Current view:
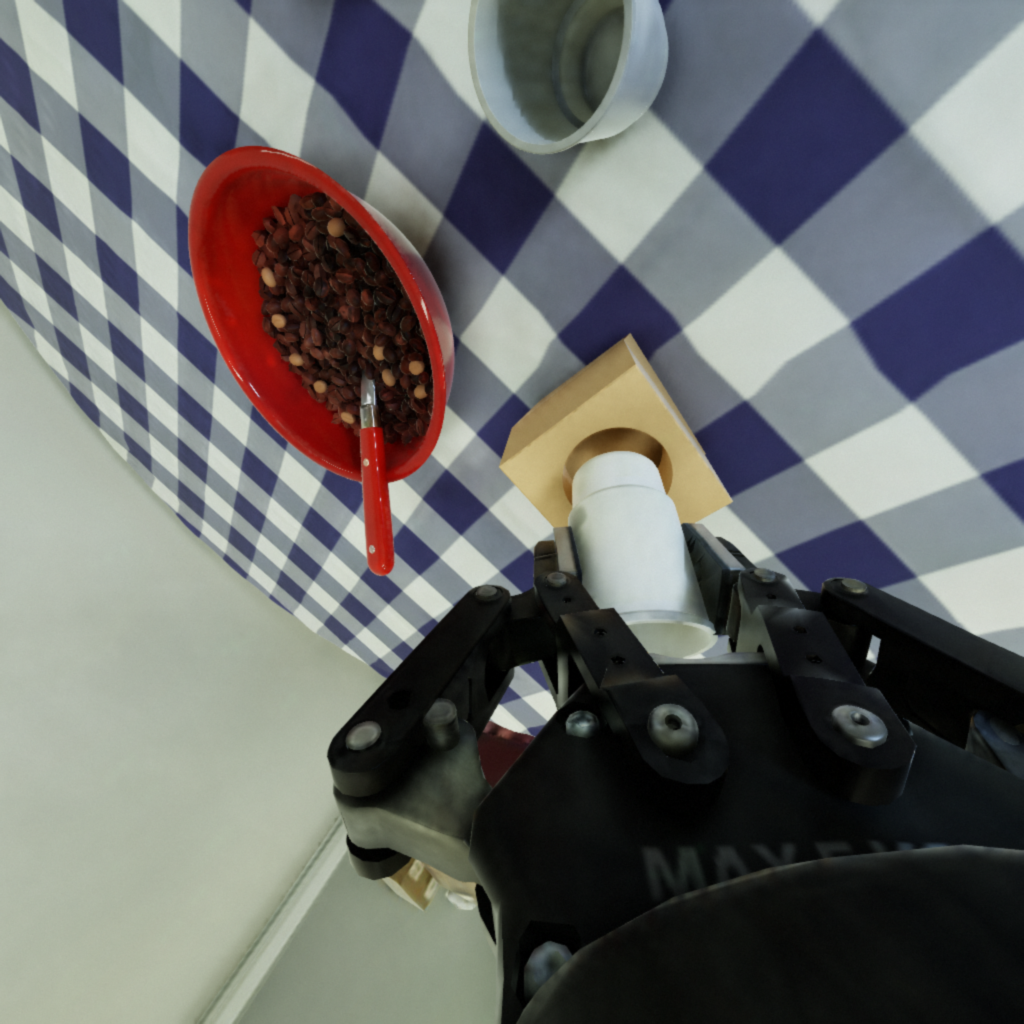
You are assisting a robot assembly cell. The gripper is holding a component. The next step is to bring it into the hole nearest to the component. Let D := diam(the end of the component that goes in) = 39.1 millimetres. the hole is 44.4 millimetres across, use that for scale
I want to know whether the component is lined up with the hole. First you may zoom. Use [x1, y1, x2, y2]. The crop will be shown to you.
[400, 310, 750, 660]
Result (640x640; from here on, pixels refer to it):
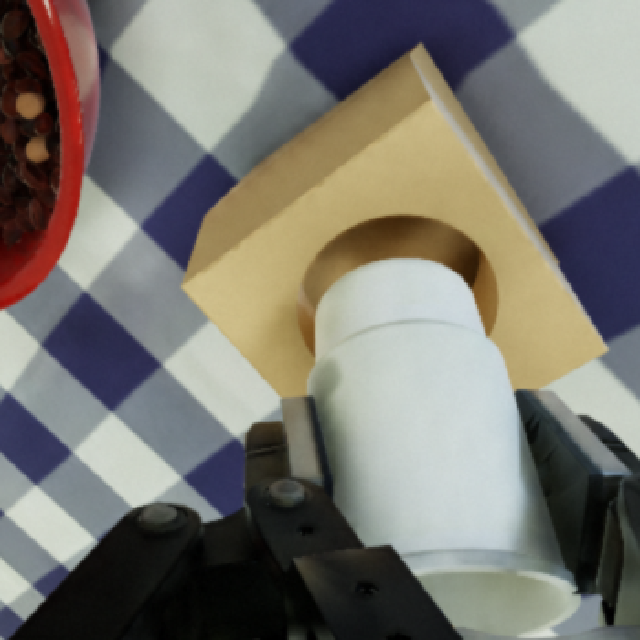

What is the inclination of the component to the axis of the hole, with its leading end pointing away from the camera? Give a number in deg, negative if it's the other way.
-26

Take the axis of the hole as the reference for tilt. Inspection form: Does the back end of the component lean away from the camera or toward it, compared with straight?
The back end leans 26° away from the camera.

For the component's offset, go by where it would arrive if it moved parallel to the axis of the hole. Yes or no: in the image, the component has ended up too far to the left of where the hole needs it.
Yes

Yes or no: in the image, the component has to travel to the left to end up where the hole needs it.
No

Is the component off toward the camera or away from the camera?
toward the camera

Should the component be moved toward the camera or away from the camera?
away from the camera

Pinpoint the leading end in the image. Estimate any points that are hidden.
(390, 298)

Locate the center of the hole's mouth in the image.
(395, 308)

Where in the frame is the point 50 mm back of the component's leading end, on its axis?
(424, 512)

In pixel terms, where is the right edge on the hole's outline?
(498, 290)

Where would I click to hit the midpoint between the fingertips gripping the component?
(409, 432)

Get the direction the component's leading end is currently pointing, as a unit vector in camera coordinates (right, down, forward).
[0.00, -0.83, 0.56]

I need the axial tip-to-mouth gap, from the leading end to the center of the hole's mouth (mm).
6.4 mm

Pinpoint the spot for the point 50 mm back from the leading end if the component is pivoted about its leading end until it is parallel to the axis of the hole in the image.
(412, 429)

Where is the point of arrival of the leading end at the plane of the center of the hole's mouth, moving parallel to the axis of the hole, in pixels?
(388, 286)
